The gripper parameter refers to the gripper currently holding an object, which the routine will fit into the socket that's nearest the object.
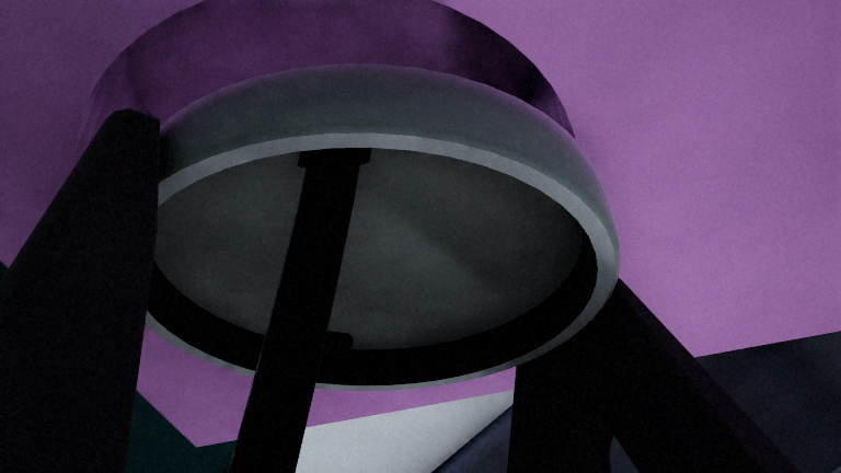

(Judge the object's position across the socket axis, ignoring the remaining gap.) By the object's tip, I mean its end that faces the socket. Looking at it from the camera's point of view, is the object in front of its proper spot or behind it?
front
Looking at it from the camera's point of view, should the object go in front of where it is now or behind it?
behind
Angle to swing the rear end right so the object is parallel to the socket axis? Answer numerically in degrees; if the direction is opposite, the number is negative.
1
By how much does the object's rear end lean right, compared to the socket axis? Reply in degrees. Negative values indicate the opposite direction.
-1
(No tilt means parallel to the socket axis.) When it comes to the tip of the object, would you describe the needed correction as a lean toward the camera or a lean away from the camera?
Away
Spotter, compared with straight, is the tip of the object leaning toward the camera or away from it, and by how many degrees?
Toward the camera, 8°
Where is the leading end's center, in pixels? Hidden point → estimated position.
[368, 219]
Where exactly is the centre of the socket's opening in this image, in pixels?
[334, 202]
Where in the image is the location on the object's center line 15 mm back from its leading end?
[366, 352]
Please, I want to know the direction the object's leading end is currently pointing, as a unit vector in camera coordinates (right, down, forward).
[-0.02, -0.83, 0.56]
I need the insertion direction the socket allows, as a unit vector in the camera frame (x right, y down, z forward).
[-0.05, -0.74, 0.67]
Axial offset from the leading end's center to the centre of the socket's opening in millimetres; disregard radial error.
6 mm
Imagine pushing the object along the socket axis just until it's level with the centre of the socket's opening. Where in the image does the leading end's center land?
[368, 181]
